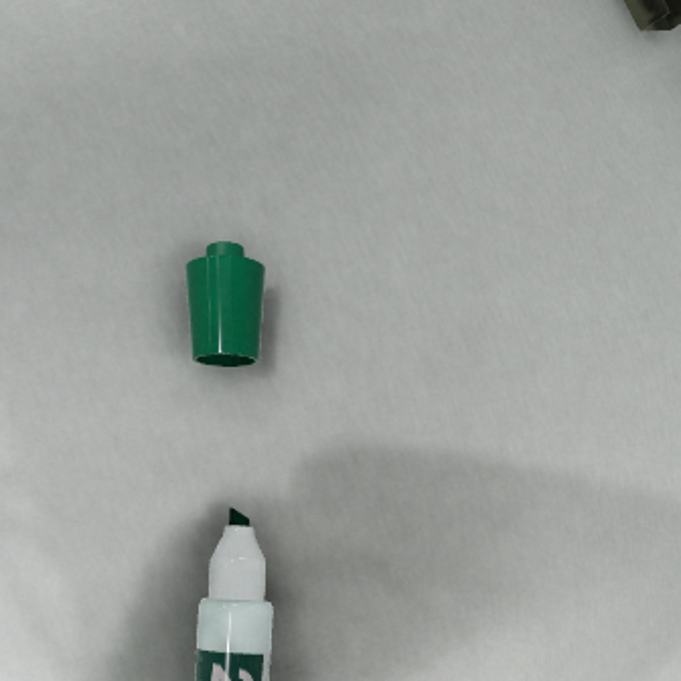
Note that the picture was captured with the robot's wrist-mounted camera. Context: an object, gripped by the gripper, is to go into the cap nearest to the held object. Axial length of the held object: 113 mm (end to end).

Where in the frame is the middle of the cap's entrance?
(225, 360)
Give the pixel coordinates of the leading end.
(235, 507)
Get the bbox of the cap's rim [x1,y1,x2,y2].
[196, 354, 255, 366]
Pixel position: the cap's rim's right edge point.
(255, 361)
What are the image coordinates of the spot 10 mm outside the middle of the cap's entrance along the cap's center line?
(225, 402)
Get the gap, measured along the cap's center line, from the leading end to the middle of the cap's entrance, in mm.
34.1
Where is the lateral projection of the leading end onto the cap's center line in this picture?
(223, 506)
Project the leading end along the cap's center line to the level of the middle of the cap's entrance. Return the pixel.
(238, 364)
